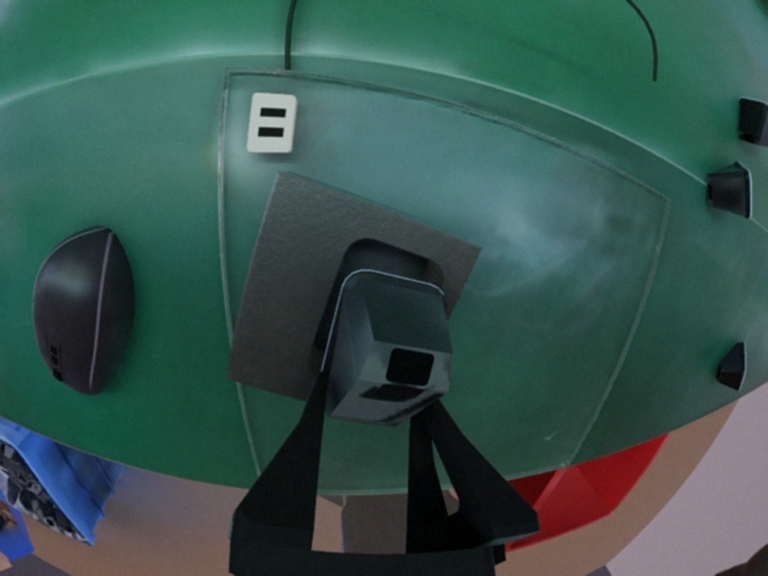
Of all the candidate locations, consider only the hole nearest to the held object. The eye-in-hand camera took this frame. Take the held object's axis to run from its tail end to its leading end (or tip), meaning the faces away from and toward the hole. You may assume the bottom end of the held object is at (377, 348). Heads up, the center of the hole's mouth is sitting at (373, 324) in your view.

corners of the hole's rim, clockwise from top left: (352, 231), (451, 267), (390, 395), (302, 374)
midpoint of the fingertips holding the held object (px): (371, 385)
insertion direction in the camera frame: [-0.14, -0.35, 0.93]
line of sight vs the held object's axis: 33°
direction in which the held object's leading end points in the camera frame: [-0.12, -0.37, 0.92]
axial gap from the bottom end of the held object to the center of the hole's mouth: 3.8 mm
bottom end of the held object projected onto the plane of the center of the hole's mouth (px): (376, 344)
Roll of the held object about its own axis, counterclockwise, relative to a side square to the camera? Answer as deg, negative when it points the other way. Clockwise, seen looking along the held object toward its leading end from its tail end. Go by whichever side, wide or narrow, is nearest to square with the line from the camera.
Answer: -25
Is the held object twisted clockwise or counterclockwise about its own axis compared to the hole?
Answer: counterclockwise
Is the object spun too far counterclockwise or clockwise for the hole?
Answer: Counterclockwise
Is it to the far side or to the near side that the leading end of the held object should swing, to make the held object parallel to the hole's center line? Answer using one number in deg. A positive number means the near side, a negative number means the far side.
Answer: -1
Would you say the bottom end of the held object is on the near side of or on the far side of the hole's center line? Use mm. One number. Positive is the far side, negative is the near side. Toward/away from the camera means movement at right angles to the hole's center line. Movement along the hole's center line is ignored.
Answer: 10.5
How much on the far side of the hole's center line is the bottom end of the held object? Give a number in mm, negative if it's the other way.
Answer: 10.5
